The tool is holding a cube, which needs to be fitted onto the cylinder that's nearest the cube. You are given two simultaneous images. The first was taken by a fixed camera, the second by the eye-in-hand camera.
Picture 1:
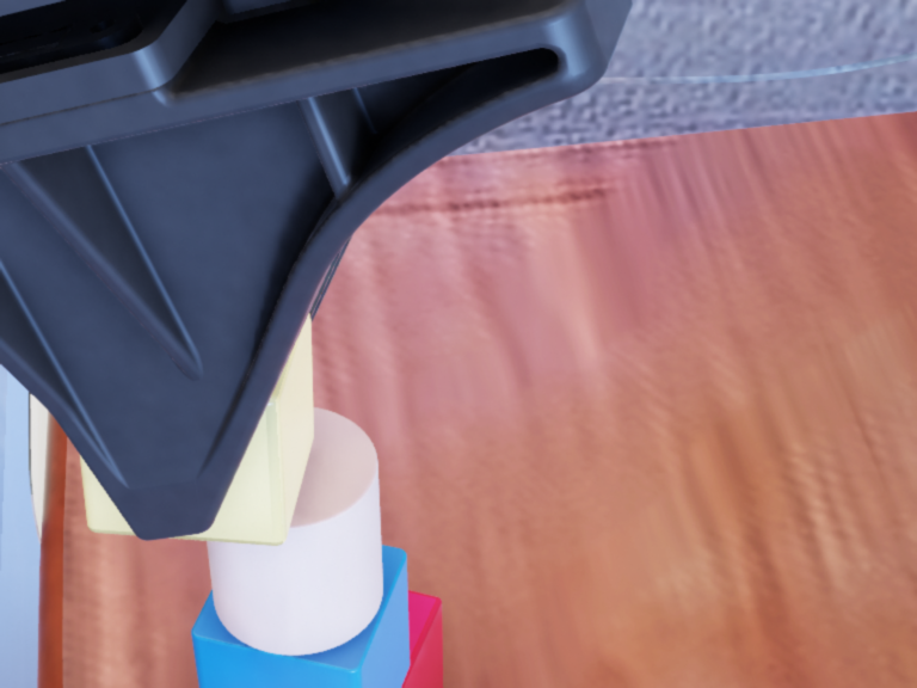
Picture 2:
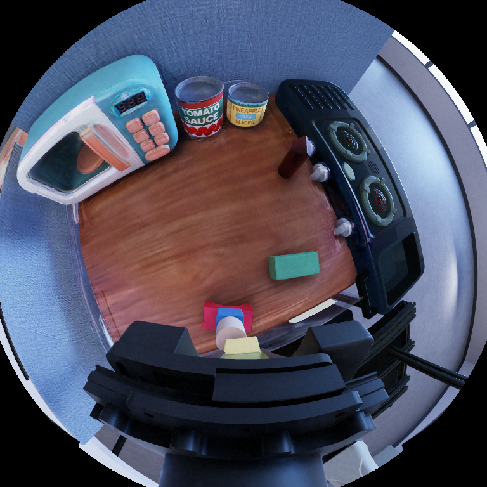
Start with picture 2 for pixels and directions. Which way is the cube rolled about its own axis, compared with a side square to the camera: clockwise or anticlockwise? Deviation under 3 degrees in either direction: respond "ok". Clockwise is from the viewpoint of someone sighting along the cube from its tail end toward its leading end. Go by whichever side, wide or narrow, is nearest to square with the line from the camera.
Anticlockwise
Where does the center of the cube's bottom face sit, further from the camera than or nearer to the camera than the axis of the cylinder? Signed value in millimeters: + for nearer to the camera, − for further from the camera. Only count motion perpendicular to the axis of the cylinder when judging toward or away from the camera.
-11.8
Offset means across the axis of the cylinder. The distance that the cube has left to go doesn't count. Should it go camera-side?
Yes.
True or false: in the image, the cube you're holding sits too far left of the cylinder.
False
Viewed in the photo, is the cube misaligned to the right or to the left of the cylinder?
Right
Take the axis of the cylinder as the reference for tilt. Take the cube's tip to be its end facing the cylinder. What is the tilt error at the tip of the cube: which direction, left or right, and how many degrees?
Right, 5.9°
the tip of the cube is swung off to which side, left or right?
right
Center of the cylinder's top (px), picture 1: (288, 464)
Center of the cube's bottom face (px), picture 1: (204, 483)
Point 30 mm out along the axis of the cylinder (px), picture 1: (277, 320)
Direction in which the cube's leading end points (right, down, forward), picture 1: [-0.01, 0.82, 0.57]
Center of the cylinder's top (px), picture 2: (231, 341)
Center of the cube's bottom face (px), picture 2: (242, 351)
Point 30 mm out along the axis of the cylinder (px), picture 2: (233, 357)
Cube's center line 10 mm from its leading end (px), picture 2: (242, 357)
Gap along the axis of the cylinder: 3.0 mm
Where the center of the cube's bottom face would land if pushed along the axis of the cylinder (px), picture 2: (242, 350)
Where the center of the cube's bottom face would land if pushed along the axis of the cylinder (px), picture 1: (205, 496)
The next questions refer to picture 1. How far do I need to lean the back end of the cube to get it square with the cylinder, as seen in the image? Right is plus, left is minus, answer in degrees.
-1.7°
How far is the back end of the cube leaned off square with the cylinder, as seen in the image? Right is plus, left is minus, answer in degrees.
1.7°
